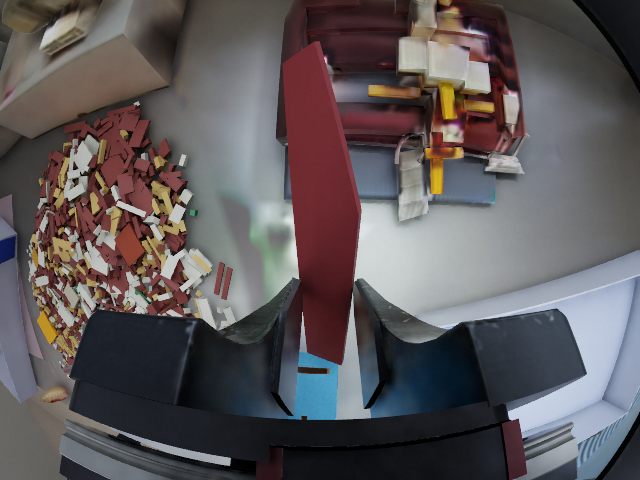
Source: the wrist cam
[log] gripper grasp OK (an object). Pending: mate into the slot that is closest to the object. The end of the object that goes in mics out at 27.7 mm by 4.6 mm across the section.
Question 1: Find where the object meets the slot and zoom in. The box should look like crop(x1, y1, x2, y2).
crop(220, 240, 420, 440)
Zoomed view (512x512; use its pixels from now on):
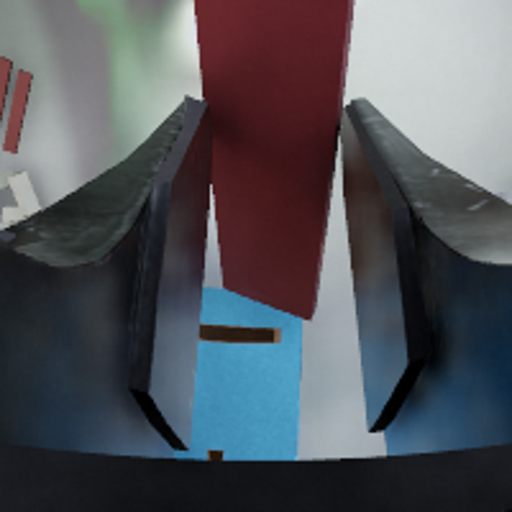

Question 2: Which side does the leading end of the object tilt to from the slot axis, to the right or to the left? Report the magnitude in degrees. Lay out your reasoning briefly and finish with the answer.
Leading end at [268, 300]
50 mm back along its center line: [268, 207]
If it were straight, that would be at [269, 187]
The difference has a component of 2.8 px to the left
At about 4.24 px/mm, that's 2.8 / 4.24 = 0.7 mm
Its rear end leans asin(0.7 / 50) = 1° that way, so its leading end points to the right
Answer: 1 degree right

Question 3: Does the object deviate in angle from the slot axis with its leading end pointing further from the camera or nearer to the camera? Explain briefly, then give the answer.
If it were straight, the object would be seen about 33° from end-on
It's seen about 26° from end-on
Its rear end leans 33 - 26 = 7° nearer to the camera, so its leading end points further from the camera
Answer: further

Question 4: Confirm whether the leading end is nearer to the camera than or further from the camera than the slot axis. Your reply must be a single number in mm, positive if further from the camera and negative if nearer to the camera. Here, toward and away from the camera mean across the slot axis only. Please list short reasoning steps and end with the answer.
Leading end at [268, 300], slot at [228, 334]
Gap along the axis ≈ 27.7 mm
Pushed straight in, it lands at [268, 345]
Its miss has a component of 12.9 px nearer to the camera
Scale that way ≈ 2.64 px/mm
Offset = 12.9 / 2.64 = 4.9 mm
Answer: -4.9

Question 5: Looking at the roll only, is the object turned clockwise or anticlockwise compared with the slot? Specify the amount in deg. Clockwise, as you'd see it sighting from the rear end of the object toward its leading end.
20 degrees clockwise

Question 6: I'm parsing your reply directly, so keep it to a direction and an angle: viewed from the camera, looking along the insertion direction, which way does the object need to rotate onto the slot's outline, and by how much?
counterclockwise 20°

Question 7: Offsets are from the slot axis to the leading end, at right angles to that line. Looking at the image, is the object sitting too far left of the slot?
No

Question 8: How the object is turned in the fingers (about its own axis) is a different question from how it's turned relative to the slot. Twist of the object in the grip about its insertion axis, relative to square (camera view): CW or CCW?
CW

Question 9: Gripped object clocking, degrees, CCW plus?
-24°
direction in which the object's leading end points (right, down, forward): [0.02, 0.76, 0.65]
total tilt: 7 degrees
